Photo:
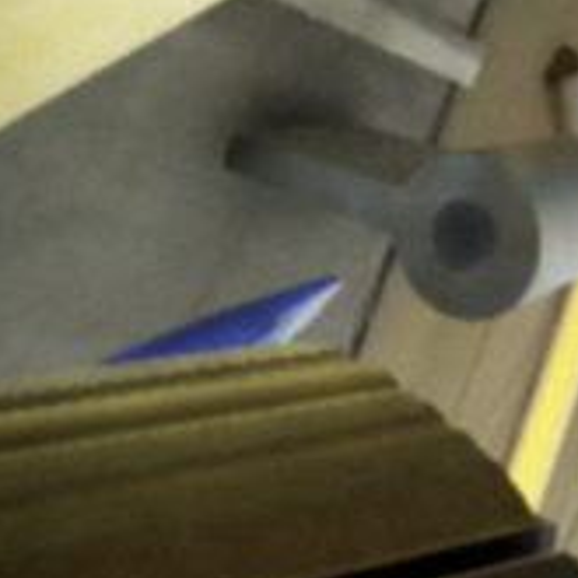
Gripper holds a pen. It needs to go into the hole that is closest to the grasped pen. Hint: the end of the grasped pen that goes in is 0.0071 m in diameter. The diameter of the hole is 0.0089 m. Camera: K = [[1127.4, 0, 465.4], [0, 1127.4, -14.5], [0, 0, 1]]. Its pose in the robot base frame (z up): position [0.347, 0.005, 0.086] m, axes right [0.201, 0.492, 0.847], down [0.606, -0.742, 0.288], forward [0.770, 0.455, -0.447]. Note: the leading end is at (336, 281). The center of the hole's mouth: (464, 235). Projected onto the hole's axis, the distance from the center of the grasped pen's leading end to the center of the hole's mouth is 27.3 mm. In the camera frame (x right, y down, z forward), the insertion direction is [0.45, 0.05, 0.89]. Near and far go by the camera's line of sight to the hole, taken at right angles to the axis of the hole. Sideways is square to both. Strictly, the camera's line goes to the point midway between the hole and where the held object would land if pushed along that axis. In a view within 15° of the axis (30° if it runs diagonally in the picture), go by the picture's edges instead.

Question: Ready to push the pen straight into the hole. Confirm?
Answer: Not yet. Tilt the pen's rear end 8 degrees toward the top of the picture and 8 degrees toward the viewer, pivoting on its leading end. Then push it straight in.
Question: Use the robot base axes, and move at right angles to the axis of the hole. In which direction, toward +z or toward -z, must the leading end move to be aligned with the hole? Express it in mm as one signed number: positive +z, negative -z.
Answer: 0
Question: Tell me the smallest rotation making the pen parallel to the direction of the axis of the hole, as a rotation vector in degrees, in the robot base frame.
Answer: [-1, 1, -12]
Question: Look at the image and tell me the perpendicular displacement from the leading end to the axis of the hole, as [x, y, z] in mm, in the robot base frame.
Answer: [-0.2, 0.3, 0.0]
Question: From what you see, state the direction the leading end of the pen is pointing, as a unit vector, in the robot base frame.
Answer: [0.67, 0.75, 0.02]
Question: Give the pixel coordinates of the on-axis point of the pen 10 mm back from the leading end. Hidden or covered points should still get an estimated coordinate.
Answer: (268, 321)
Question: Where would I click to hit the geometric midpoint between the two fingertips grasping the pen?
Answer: (2, 524)
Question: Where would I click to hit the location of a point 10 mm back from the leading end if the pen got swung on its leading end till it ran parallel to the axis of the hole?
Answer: (274, 302)
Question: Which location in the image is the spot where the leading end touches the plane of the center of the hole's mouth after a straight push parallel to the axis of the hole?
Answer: (463, 238)
